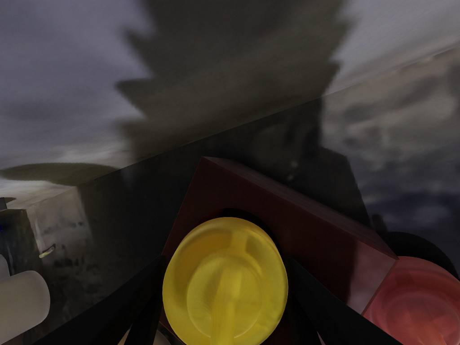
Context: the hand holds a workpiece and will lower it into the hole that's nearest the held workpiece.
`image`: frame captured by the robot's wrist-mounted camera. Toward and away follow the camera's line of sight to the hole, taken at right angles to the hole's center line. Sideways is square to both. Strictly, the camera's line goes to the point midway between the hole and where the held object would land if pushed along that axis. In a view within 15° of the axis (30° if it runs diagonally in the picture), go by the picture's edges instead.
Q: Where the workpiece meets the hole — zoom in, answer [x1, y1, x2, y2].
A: [110, 65, 390, 345]
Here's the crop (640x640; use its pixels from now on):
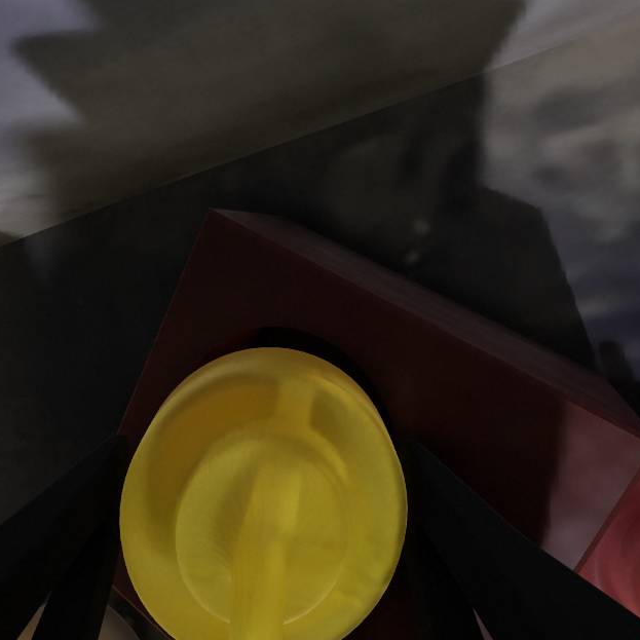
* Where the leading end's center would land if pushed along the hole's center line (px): (285, 454)
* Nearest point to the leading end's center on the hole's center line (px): (255, 472)

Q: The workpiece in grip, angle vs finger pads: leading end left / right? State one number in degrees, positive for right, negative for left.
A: 0.6

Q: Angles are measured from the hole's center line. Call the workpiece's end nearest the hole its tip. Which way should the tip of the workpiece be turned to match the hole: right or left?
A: Right

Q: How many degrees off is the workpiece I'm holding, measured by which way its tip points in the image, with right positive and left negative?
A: -16.9°
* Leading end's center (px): (265, 477)

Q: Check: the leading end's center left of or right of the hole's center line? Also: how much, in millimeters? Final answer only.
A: Right, 2.2 mm

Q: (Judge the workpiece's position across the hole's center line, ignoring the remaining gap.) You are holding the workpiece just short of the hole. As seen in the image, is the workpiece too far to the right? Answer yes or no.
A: Yes
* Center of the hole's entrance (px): (276, 450)
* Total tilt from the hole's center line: 22.2°
